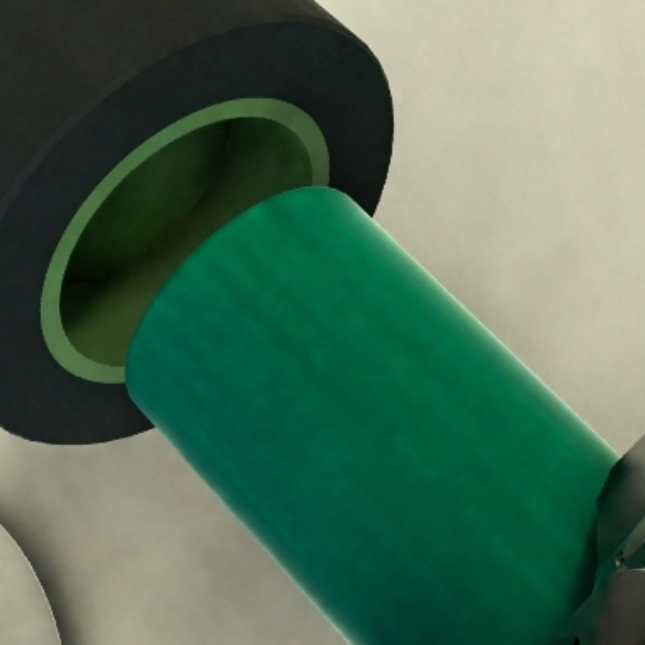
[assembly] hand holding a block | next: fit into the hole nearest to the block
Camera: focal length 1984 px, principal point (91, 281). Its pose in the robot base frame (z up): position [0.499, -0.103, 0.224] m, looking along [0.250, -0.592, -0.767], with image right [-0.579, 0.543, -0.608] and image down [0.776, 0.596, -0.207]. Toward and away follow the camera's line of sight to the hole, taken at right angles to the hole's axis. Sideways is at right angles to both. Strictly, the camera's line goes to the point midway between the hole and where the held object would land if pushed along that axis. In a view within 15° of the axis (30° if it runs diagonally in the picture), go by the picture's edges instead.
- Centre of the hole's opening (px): (189, 246)
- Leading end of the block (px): (238, 297)
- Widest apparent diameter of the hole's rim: 307 px
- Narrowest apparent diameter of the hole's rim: 176 px
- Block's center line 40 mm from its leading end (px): (528, 599)
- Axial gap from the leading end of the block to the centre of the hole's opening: 4.0 mm
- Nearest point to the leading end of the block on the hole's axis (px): (213, 270)
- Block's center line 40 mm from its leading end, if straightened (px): (518, 583)
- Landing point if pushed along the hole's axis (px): (214, 272)
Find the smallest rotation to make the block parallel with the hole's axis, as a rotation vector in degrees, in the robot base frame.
[7, 0, 2]
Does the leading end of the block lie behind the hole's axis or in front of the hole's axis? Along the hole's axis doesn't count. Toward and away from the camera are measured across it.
Behind
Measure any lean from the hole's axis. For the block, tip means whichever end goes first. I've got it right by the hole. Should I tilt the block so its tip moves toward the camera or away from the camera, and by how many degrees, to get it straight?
Tip away from the camera, 7°
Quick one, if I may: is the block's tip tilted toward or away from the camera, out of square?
Toward
